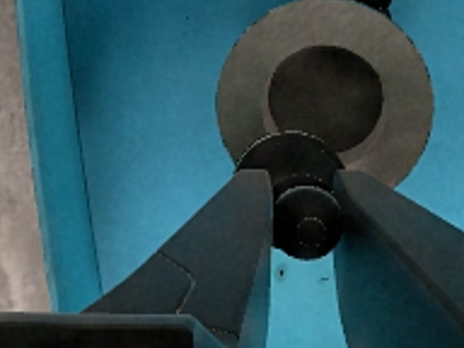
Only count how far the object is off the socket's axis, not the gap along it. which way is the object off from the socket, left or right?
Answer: left

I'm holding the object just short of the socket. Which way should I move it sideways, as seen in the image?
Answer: Right.

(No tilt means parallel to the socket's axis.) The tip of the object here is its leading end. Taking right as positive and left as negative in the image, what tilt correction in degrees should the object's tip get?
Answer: 9°

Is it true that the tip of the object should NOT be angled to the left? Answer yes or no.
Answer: yes

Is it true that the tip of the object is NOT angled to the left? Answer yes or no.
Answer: no

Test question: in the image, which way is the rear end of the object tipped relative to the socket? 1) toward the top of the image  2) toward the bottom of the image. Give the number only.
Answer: 1

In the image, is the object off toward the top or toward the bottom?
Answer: Bottom
